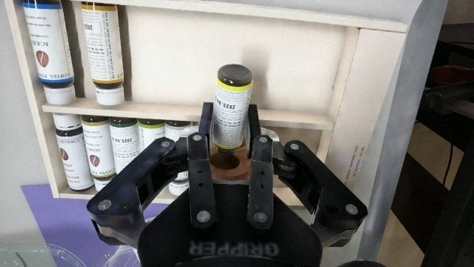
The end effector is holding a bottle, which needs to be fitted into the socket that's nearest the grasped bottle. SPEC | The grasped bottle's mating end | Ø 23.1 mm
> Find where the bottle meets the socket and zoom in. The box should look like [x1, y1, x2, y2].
[130, 20, 310, 200]
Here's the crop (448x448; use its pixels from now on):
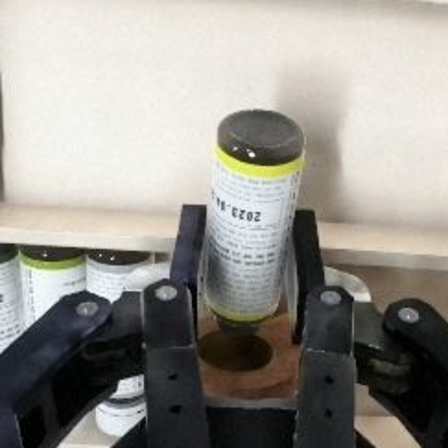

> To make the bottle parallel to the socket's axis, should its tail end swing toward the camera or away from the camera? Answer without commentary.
Away

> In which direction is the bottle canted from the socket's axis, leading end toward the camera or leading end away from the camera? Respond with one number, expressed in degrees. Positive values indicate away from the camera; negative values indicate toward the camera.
15

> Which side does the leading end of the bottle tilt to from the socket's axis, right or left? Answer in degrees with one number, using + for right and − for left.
0

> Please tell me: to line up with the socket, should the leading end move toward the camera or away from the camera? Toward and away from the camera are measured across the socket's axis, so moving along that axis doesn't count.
Away

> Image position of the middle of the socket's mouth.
(234, 349)

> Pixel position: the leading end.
(239, 318)

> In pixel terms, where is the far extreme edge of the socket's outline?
(237, 329)

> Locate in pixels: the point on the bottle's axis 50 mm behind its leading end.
(254, 191)

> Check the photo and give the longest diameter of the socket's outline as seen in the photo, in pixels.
77 px

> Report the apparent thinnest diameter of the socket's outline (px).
42 px

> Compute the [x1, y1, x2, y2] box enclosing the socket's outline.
[195, 329, 272, 371]

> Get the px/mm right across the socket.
3.0

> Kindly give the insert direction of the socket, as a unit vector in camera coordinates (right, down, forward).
[-0.13, 0.88, 0.45]

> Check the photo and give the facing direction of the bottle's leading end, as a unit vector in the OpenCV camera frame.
[-0.11, 0.74, 0.67]

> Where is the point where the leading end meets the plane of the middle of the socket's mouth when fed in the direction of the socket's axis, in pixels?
(234, 358)

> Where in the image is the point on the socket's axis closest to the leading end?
(239, 310)
